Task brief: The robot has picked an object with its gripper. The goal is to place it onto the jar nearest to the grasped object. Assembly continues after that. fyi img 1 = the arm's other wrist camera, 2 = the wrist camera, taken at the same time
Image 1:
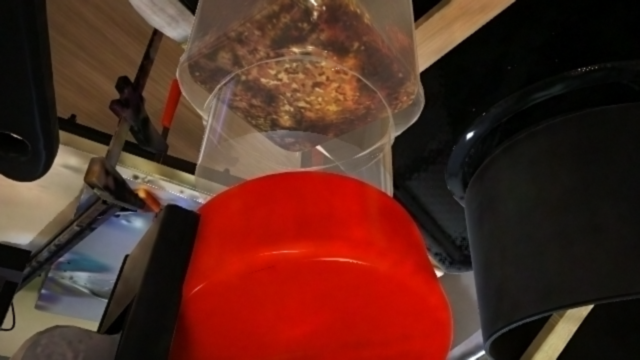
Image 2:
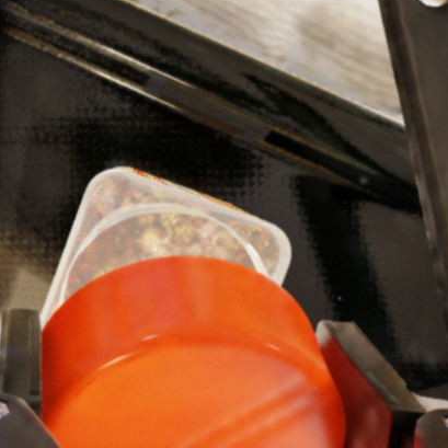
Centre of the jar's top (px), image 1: [294, 193]
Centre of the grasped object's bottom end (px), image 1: [298, 279]
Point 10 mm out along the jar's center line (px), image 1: [291, 227]
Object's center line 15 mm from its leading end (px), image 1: [305, 334]
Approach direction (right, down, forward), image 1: [0.04, -0.83, 0.56]
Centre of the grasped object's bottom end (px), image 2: [173, 376]
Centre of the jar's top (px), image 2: [167, 322]
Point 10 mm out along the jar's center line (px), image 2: [169, 332]
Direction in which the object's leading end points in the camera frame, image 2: [-0.03, -0.46, 0.89]
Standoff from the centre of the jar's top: 25 mm
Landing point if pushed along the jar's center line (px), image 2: [166, 346]
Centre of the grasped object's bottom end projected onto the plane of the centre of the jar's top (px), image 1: [305, 184]
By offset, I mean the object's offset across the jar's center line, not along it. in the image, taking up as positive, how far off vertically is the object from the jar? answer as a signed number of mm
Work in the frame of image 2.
-5 mm
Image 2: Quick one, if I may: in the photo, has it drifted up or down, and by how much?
Down, 5 mm
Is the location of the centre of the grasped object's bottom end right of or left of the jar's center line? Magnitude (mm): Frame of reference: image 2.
0 mm
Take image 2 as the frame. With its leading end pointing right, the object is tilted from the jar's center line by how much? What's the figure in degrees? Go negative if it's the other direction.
-5
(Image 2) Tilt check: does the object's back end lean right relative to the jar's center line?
Yes
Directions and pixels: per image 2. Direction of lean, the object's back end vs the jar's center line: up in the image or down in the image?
Down
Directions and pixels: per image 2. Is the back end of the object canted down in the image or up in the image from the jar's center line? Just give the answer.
Down
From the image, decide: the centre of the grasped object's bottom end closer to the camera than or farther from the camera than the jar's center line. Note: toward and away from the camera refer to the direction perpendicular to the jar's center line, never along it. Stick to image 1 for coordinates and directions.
Closer
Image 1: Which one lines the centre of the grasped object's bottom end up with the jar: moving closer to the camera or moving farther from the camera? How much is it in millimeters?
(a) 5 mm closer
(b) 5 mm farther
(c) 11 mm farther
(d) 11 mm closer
b
